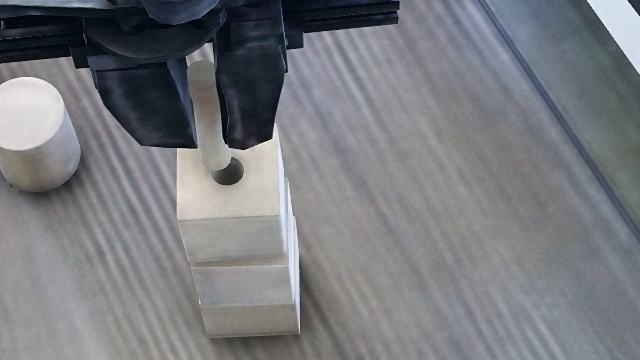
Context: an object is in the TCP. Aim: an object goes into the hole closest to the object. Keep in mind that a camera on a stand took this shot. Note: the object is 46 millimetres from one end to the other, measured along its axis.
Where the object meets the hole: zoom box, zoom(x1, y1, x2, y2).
zoom(130, 70, 270, 210)
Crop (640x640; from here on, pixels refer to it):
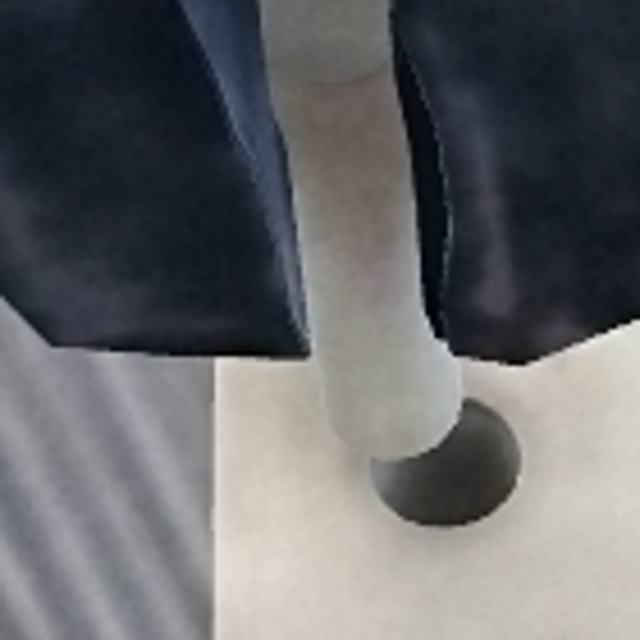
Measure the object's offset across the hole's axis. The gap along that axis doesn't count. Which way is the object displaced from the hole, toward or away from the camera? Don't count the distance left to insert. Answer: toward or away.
away
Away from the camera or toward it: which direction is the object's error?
Away from the camera.
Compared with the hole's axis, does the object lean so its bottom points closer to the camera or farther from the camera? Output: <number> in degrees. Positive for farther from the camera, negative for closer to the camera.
3
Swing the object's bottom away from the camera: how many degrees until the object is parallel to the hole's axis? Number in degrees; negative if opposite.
-3
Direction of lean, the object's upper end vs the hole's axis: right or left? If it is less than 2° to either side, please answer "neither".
neither
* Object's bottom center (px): [393, 400]
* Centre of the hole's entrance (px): [444, 461]
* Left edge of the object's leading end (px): [324, 413]
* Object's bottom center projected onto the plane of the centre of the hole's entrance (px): [400, 432]
